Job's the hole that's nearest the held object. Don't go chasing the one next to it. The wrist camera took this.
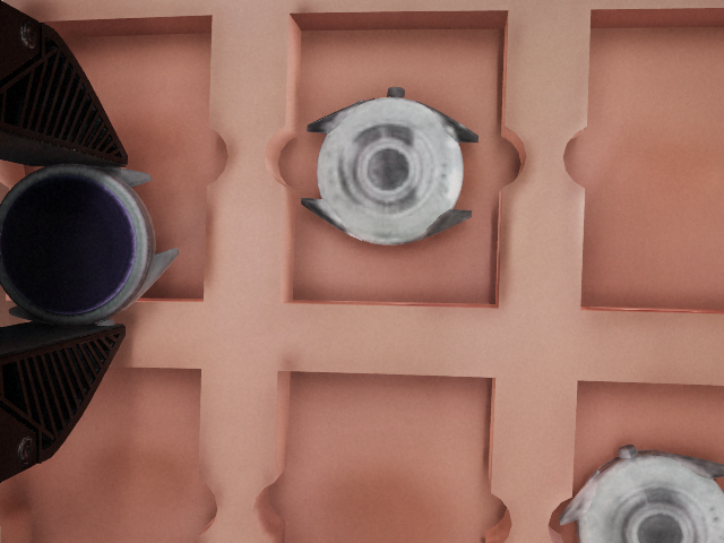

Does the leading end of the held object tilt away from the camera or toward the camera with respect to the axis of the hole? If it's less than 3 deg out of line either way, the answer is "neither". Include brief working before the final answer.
If it were straight, the held object would be seen about 28° from end-on
It's seen about 24° from end-on
Its tail end leans 28 - 24 = 4° toward the camera, so its leading end points away from the camera
=> Away
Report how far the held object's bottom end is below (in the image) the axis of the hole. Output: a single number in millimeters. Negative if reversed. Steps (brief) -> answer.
Leading end at [84, 245], hole at [107, 160]
Gap along the axis ≈ 11.9 mm
Pushed straight in, it lands at [105, 245]
Its miss has a component of 84.2 px down in the image
Scale that way ≈ 3.52 px/mm
Offset = 84.2 / 3.52 = 23.9 mm
=> 23.9
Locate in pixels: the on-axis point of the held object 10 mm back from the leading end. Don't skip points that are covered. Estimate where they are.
[67, 244]
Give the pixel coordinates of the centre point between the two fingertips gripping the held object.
[81, 245]
